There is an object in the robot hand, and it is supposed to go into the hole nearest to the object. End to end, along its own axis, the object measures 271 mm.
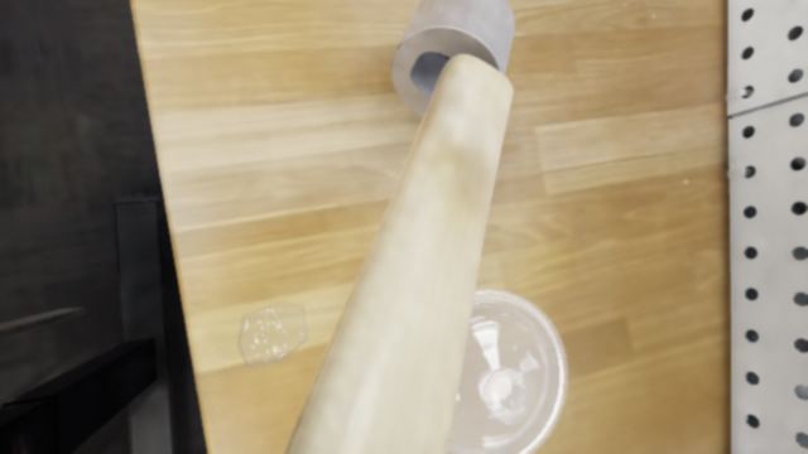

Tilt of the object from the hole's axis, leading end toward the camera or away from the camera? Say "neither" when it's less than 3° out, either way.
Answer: Away
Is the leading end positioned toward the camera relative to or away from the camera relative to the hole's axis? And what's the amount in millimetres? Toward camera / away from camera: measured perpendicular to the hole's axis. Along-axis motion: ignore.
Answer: Toward, 9.5 mm
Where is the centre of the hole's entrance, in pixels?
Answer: (444, 81)
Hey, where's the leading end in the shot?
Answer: (476, 84)
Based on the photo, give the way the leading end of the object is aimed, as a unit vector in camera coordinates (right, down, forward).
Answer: [0.27, -0.75, 0.60]
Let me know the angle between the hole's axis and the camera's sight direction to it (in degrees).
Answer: 37°
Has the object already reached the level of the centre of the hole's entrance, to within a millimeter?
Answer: No
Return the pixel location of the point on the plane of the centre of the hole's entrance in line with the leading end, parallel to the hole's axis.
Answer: (480, 70)
